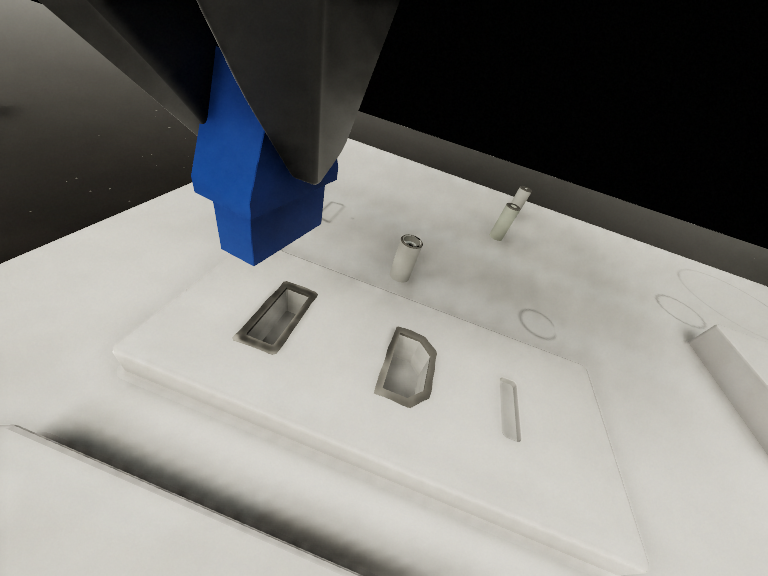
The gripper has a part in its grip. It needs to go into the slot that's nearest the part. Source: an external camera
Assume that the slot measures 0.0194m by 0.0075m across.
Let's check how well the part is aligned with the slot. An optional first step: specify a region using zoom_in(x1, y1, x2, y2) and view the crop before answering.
zoom_in(130, 110, 510, 490)
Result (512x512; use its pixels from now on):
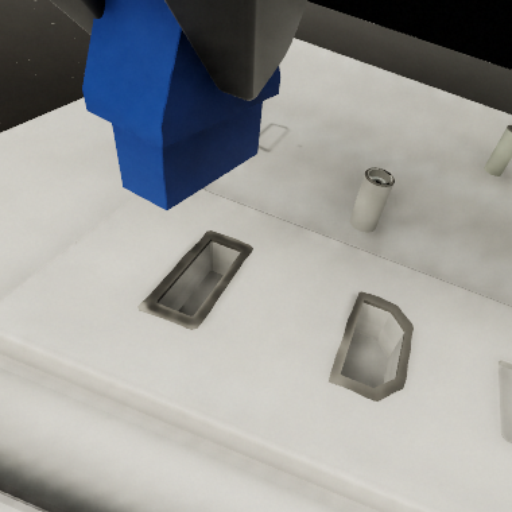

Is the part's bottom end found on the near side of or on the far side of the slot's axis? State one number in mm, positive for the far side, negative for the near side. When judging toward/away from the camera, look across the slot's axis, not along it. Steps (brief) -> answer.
Bottom at [198, 168], slot at [202, 274]
Gap along the axis ≈ 29.8 mm
Pushed straight in, it lands at [199, 301]
Its miss has a component of 27.1 px to the near side
Scale that way ≈ 4.04 px/mm
Offset = 27.1 / 4.04 = 6.7 mm
=> -6.7

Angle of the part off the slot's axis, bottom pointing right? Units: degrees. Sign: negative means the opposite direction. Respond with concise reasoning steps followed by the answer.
Bottom at [198, 168]
10 mm back along its center line: [196, 97]
If it were straight, that would be at [197, 98]
The difference has a component of 0.6 px left
At about 8.96 px/mm, that's 0.6 / 8.96 = 0.1 mm
Its top leans asin(0.1 / 10) = 1° that way, so its bottom points right
=> 1

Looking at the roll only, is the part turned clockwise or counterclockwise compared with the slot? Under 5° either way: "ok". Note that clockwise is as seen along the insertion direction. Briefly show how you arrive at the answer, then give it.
Across its bottom, its midline runs from [178, 158] to [218, 178]
Matched to the slot, that would run from [175, 159] to [220, 176]
So it's rolled about 10° clockwise
=> Clockwise

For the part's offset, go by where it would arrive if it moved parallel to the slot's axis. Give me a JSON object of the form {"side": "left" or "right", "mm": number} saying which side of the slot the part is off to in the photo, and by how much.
{"side": "left", "mm": 0.6}

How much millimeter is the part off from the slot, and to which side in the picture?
0.6 mm to the left

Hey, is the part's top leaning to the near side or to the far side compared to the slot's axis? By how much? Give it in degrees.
1° to the far side
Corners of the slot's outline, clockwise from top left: [211, 238], [242, 250], [192, 317], [154, 302]
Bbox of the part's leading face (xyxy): [122, 136, 258, 211]
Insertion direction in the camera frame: [-0.24, 0.72, 0.66]
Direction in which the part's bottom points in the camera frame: [-0.23, 0.72, 0.65]
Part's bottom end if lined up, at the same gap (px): [202, 142]
